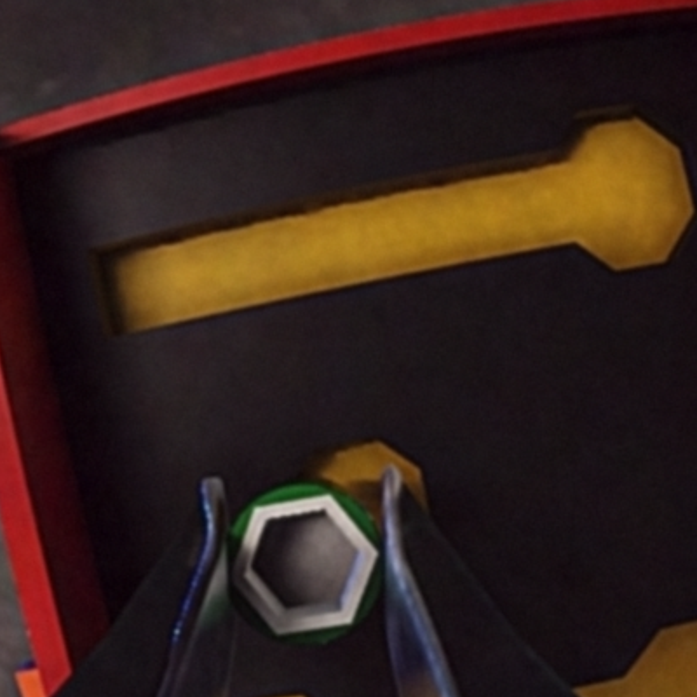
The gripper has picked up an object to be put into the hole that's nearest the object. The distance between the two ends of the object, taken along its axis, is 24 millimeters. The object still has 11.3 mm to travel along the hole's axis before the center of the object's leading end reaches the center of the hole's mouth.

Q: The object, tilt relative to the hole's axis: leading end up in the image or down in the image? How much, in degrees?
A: 6° down
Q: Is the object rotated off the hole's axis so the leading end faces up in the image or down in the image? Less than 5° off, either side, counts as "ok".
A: down
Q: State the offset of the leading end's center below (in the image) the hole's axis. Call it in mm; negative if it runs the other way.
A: +3.5
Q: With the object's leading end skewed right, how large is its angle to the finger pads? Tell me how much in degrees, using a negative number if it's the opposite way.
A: 0
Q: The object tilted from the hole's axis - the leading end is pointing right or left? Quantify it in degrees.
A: 1° left
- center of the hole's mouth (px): (356, 511)
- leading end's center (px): (308, 544)
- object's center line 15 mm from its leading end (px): (305, 557)
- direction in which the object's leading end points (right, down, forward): [0.16, -0.01, 0.99]
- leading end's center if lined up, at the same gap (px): (356, 524)
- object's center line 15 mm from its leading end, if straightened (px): (302, 568)
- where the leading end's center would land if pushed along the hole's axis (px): (311, 530)
